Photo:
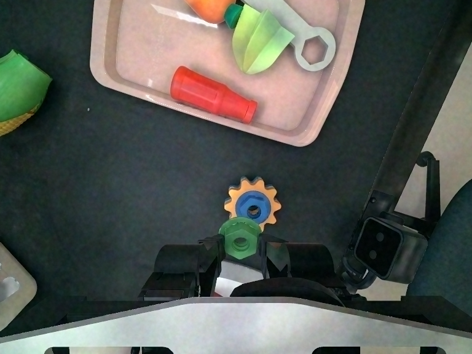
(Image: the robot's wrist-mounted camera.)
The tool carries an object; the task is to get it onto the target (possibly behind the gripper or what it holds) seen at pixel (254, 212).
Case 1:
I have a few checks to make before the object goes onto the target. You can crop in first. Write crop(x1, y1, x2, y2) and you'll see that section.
crop(180, 160, 290, 270)
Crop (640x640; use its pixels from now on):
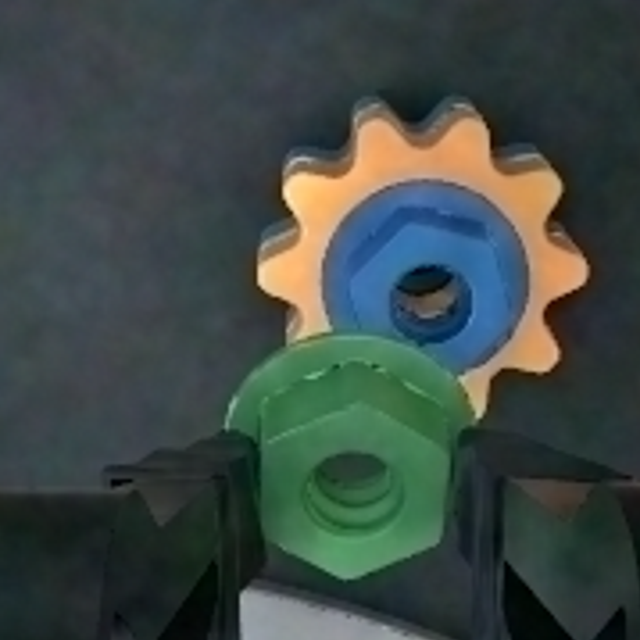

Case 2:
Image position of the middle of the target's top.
(430, 304)

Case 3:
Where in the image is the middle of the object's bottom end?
(350, 438)

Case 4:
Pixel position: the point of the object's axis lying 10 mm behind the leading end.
(352, 483)

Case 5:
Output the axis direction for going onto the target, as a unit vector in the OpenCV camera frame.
[-0.01, -0.18, 0.98]

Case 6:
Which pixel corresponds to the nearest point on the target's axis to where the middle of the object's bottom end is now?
(450, 376)

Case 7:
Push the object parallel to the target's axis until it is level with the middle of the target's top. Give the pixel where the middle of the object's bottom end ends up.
(344, 358)

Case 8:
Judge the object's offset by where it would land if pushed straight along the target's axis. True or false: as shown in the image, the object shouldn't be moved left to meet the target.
True

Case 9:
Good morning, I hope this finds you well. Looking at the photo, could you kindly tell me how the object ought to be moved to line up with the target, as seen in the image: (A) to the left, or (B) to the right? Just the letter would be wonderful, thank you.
B

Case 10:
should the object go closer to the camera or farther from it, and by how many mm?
closer to the camera, 6.4 mm

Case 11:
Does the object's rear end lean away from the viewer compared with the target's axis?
Yes

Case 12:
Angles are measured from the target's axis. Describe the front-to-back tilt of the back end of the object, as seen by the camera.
Leaning away from the camera
